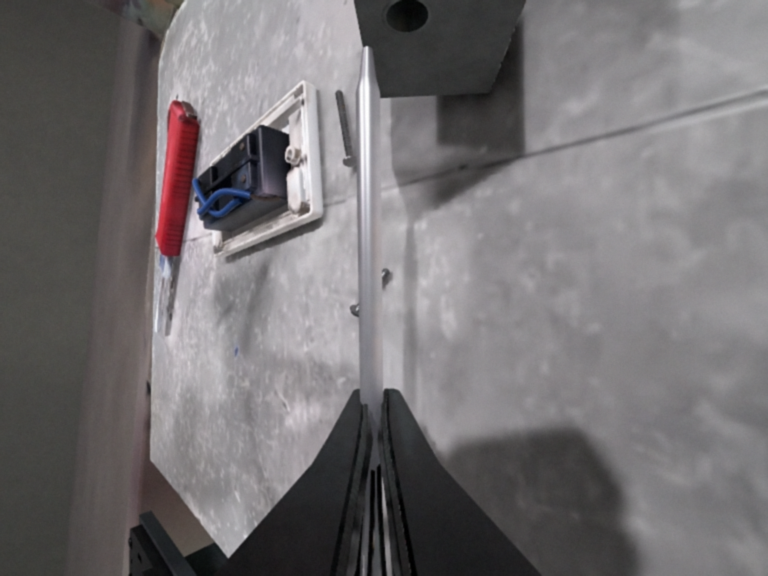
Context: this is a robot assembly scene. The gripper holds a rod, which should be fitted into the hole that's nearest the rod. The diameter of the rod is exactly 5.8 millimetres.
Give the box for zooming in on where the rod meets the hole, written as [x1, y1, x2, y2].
[220, 0, 450, 230]
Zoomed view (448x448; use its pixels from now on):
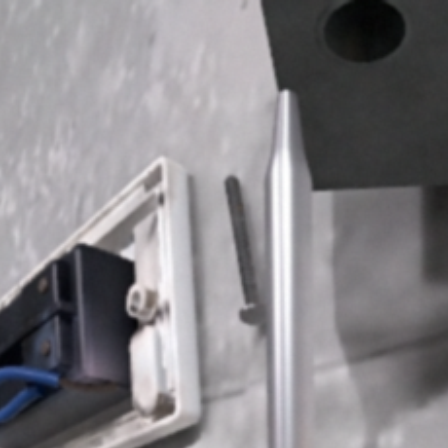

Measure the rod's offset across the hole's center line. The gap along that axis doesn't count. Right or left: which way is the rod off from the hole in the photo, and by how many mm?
Left, 9 mm

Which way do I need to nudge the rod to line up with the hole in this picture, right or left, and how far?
Right, 9 mm

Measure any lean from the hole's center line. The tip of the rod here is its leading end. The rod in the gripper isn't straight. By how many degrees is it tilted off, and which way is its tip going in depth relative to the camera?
4°, tip toward the camera

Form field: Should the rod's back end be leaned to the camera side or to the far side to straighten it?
The back end should be leaned 4° to the camera side.

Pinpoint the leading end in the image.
[286, 96]

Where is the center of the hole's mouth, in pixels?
[364, 32]

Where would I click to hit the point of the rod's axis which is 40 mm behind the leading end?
[291, 431]

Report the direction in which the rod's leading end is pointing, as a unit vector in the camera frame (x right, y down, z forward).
[-0.01, -1.00, -0.05]

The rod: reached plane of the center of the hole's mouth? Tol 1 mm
no

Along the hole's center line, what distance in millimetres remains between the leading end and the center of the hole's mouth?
7 mm

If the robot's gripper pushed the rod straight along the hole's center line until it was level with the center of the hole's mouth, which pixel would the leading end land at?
[286, 35]

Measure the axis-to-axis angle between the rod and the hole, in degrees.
4 deg
